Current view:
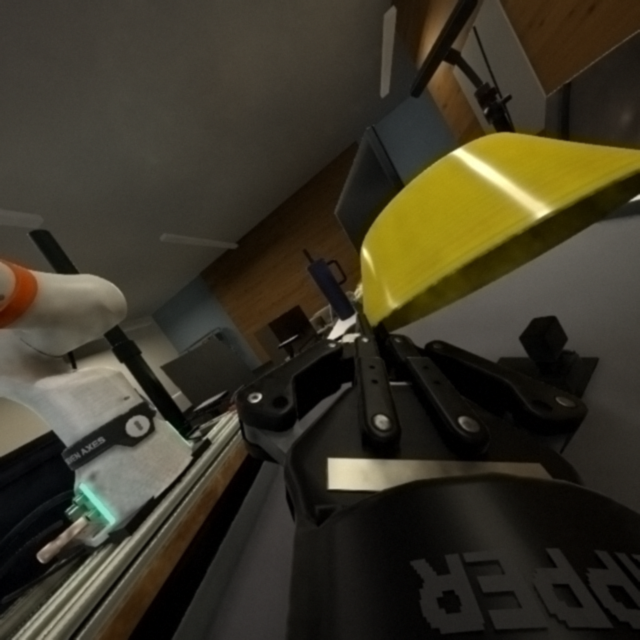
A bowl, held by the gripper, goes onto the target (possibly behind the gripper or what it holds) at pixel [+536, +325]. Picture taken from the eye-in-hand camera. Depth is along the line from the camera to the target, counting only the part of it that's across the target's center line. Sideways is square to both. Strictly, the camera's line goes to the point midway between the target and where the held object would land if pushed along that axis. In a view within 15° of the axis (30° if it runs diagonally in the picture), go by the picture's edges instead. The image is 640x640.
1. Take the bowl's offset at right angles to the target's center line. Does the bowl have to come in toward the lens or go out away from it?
out

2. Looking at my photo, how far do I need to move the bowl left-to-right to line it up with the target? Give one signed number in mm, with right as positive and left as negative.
+17.8 mm

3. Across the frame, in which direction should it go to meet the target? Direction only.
right

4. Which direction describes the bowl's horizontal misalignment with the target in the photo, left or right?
Left

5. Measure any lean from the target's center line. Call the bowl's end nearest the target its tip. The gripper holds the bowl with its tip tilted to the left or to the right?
The tip is tilted to the right.

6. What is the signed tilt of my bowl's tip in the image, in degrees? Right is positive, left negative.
6°

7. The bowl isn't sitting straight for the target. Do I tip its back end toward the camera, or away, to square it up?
Toward
